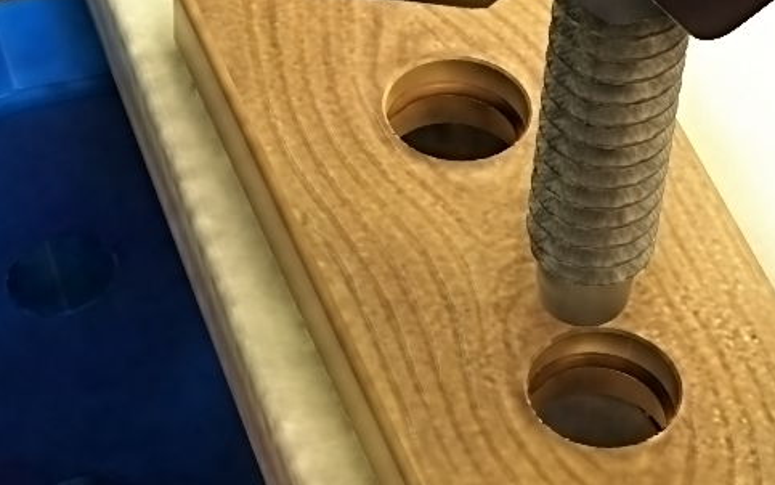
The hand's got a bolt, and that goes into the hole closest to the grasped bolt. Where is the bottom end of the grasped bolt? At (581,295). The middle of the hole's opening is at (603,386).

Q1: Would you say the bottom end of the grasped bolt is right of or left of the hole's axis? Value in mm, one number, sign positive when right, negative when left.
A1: -2.9
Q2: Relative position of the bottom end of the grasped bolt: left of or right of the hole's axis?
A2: left
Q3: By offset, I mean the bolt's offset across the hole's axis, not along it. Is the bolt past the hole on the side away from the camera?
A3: Yes
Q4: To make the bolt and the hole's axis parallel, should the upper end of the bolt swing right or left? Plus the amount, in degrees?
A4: left, 1°
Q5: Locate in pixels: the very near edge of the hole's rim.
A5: (596,445)
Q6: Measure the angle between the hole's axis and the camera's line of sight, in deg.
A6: 41°
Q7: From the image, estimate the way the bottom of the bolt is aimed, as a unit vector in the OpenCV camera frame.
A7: [-0.13, 0.61, 0.78]
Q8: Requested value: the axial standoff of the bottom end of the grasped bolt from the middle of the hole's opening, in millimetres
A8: 5.4 mm
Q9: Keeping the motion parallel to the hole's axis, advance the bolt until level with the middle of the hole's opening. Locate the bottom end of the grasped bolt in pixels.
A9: (577,335)
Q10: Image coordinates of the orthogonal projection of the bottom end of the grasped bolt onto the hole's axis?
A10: (608,346)
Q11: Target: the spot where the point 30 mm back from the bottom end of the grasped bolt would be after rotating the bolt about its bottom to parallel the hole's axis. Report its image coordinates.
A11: (611,46)
